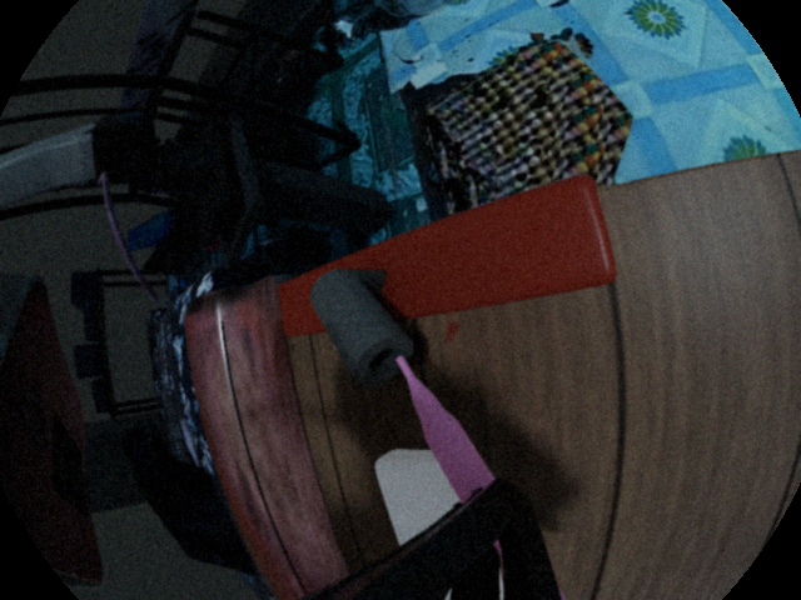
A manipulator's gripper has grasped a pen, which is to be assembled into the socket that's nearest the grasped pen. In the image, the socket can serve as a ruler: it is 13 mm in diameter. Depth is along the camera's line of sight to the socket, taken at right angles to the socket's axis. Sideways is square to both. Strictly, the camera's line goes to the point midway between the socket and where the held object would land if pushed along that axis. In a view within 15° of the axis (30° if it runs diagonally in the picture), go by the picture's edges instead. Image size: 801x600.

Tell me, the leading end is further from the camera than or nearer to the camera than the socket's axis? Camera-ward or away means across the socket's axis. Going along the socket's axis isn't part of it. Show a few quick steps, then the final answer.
Leading end at [399, 358], socket at [384, 361]
Gap along the axis ≈ 4.3 mm
Pushed straight in, it lands at [393, 350]
Its miss has a component of 3.8 px nearer to the camera
Scale that way ≈ 1.58 px/mm
Offset = 3.8 / 1.58 = 2.4 mm
Answer: nearer

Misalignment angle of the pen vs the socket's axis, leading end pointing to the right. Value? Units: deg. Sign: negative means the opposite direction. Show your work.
Leading end at [399, 358]
50 mm back along its center line: [475, 486]
If it were straight, that would be at [493, 474]
The difference has a component of 22.5 px to the left
At about 3.65 px/mm, that's 22.5 / 3.65 = 6.2 mm
Its tail end leans asin(6.2 / 50) = 7° that way, so its leading end points to the right
Answer: 7

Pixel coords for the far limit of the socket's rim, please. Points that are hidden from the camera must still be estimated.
[390, 369]

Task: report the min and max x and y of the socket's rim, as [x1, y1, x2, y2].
[368, 348, 400, 374]

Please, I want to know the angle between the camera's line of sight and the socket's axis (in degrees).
56

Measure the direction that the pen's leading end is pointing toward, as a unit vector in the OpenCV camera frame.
[-0.41, -0.62, 0.67]

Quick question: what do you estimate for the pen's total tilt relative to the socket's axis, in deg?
7
